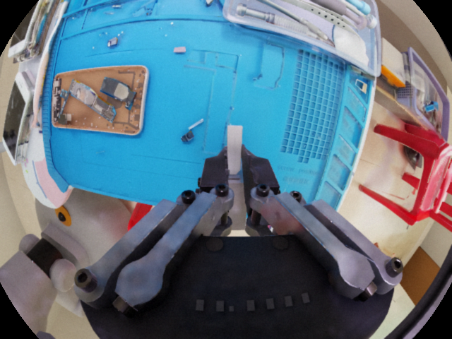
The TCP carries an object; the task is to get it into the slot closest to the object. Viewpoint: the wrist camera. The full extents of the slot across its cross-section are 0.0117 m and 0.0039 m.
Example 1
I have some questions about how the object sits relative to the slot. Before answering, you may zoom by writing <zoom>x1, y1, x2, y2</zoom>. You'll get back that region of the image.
<zoom>180, 110, 280, 210</zoom>
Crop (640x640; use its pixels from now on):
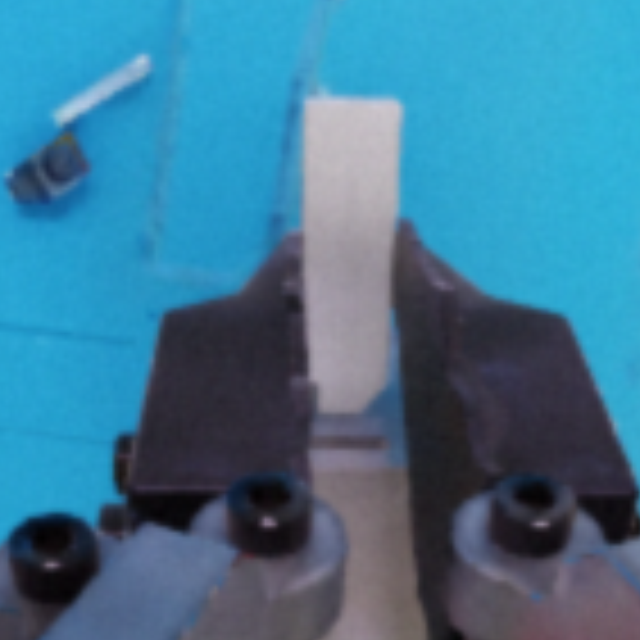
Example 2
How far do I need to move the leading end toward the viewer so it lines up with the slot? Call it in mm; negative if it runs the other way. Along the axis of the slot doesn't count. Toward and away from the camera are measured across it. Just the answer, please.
6.7
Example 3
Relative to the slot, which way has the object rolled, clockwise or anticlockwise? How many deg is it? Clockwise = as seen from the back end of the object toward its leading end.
1 deg clockwise
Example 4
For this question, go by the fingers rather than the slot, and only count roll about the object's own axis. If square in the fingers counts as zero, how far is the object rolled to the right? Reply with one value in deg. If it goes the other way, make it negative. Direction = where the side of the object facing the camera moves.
1
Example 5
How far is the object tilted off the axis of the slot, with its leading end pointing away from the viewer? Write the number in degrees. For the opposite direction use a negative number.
0
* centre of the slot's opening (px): [339, 442]
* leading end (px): [341, 410]
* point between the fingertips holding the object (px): [345, 237]
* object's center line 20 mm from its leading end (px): [348, 252]
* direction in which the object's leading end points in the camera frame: [-0.02, 0.93, 0.36]
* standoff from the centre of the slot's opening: 1.4 mm
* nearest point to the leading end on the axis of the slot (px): [340, 431]
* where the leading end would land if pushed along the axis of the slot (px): [341, 420]
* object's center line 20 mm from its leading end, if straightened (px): [349, 251]
